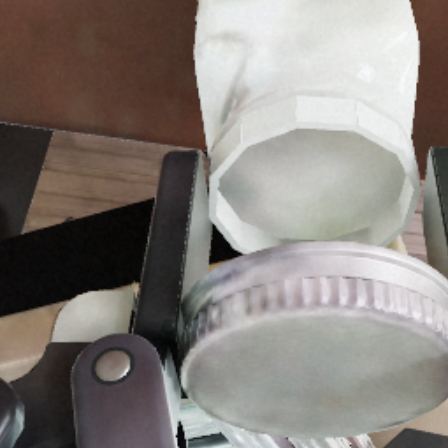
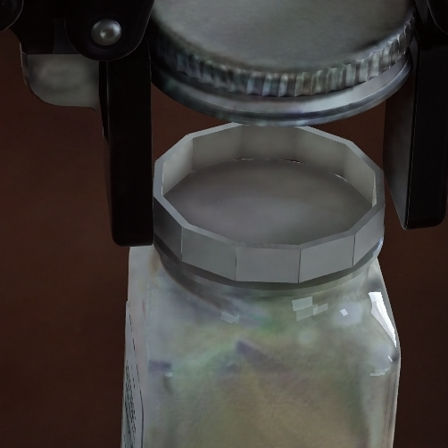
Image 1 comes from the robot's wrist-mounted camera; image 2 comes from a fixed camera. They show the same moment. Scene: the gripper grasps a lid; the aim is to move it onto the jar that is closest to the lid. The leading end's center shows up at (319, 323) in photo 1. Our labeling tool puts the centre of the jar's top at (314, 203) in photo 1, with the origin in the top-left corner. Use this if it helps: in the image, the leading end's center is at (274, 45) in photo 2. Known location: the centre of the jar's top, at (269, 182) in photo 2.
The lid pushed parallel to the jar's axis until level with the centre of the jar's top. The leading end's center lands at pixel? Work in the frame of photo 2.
(267, 183)

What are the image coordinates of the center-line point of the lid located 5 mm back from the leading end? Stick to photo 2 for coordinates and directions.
(276, 19)

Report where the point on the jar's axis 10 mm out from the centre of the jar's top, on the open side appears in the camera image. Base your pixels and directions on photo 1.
(316, 245)

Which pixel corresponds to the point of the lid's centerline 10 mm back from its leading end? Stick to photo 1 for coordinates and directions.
(322, 382)

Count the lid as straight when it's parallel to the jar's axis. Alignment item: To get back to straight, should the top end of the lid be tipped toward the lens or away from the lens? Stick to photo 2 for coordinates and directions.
The top end should be tipped 4° away from the lens.

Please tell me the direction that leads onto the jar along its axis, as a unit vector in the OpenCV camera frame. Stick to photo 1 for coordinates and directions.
[-0.04, -0.73, 0.68]

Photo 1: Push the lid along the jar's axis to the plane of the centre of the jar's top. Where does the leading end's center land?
(312, 203)

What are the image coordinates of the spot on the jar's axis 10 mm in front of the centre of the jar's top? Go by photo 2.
(271, 130)

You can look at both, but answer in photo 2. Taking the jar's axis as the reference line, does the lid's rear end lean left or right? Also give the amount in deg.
0°
